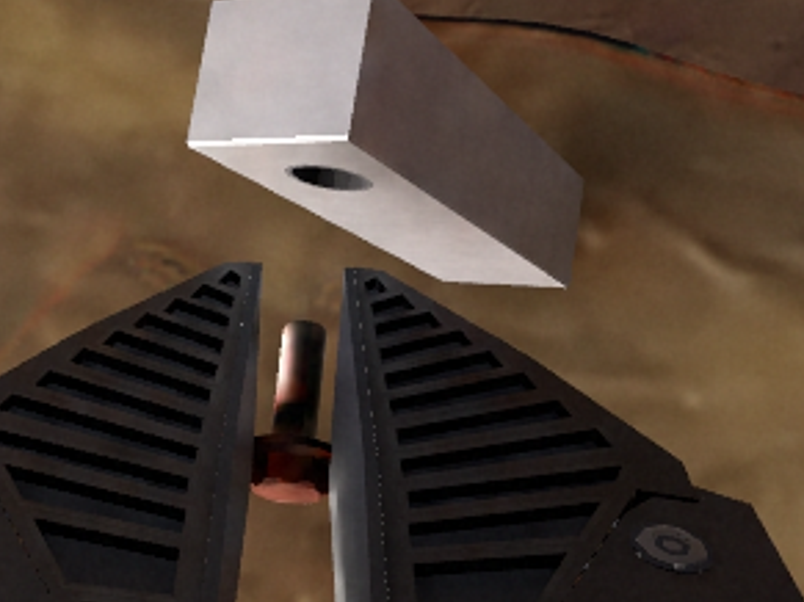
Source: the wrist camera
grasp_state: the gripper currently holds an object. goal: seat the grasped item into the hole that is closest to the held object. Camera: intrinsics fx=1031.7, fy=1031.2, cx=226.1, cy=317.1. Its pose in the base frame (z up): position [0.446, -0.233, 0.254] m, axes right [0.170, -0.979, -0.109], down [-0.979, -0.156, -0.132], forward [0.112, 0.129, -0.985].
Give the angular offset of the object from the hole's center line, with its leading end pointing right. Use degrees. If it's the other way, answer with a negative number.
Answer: -4

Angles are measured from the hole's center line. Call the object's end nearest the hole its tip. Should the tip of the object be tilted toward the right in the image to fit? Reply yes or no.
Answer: yes

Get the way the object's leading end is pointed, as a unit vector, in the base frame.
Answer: [0.94, 0.09, -0.32]

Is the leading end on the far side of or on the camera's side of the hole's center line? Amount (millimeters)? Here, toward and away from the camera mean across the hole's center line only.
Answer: 8.1 mm to the far side

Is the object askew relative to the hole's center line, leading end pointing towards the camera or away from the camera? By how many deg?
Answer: 19° away

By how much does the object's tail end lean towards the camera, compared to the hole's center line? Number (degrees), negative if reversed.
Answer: 19

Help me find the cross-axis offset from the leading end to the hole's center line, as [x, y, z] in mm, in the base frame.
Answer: [0.0, -0.3, 8.1]

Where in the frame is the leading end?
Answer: [305, 327]

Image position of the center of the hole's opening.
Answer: [328, 178]

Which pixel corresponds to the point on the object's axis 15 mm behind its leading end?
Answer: [296, 436]

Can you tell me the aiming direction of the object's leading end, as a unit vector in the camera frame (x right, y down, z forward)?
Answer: [0.11, -0.89, 0.43]

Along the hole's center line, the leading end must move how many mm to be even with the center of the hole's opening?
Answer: 18.0 mm

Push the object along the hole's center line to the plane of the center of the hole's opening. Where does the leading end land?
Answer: [327, 194]

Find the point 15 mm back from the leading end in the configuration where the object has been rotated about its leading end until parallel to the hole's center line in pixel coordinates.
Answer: [286, 442]
